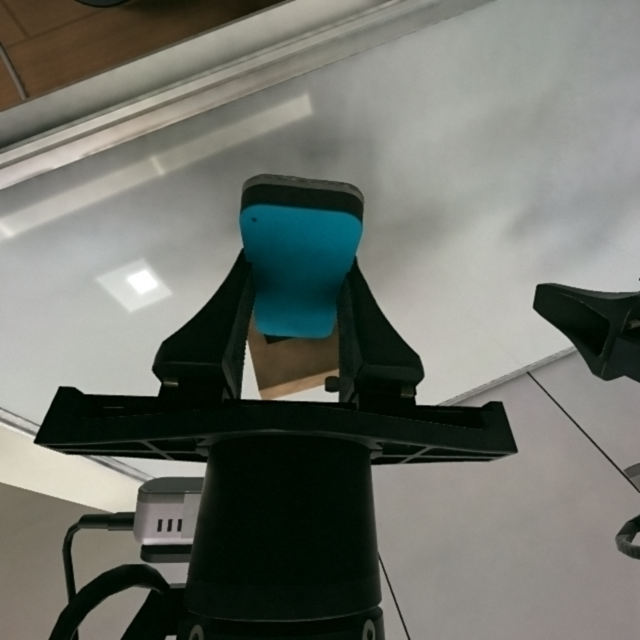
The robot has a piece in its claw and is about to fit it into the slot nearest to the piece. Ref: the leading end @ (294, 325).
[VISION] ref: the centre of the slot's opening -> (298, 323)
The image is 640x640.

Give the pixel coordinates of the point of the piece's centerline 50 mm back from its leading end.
(297, 283)
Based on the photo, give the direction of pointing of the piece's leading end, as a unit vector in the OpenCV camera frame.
[-0.10, 0.48, 0.87]
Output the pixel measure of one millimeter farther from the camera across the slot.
1.2
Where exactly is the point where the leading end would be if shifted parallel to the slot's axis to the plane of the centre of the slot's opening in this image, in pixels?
(294, 338)
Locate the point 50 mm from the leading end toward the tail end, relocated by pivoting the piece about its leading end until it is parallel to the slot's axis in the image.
(294, 285)
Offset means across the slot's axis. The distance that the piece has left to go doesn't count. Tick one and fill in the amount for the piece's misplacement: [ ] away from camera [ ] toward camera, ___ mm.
Toward camera, 12.0 mm
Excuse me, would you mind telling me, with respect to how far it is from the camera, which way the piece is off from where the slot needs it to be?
Too near the camera
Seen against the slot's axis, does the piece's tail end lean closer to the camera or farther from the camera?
farther
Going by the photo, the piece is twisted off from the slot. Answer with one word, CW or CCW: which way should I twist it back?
CCW
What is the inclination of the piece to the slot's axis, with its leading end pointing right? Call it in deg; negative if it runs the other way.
-2
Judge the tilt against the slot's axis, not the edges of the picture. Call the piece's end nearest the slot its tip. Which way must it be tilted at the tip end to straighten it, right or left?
right
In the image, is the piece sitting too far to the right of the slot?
No
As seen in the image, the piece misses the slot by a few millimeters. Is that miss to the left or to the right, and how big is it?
To the left, 2.5 mm
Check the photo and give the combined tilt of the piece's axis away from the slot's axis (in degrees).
2 degrees
